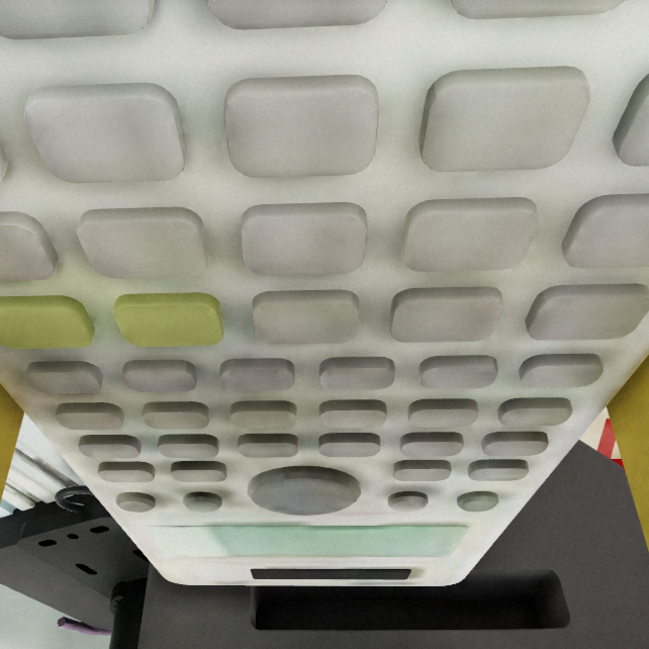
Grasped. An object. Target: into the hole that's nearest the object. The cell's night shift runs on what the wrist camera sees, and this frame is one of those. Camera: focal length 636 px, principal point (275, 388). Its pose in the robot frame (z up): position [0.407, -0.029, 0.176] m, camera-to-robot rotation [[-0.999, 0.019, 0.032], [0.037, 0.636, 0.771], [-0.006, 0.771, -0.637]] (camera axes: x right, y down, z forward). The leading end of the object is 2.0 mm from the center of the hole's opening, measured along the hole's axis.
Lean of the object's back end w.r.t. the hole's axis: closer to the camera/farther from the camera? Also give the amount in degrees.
closer, 9°
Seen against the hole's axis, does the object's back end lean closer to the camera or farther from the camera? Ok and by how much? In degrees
closer, 9°
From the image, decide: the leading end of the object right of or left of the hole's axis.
left
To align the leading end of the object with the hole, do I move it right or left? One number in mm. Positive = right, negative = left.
26
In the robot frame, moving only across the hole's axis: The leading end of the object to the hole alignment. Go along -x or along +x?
-x
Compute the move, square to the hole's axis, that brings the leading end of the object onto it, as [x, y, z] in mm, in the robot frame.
[-24.8, 0.0, 8.8]
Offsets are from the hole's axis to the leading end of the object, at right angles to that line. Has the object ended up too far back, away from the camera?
Yes
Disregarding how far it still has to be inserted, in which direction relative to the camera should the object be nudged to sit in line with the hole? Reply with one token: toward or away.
toward
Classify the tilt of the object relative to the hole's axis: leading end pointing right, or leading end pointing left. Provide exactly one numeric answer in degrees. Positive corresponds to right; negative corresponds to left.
-1
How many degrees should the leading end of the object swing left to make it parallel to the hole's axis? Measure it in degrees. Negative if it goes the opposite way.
-1
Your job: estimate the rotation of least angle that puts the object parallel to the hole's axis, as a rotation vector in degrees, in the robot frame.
[9, 0, -1]
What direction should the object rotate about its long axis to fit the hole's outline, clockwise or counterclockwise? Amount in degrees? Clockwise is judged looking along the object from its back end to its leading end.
counterclockwise, 1°
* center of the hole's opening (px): (406, 599)
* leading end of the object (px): (311, 565)
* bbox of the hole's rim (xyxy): [249, 568, 573, 630]
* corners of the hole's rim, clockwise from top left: (251, 571), (556, 568), (573, 629), (249, 630)
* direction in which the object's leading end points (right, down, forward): [0.05, 0.50, 0.86]
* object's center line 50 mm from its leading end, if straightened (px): (313, 465)
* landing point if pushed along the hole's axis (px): (311, 568)
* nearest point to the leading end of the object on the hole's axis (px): (407, 596)
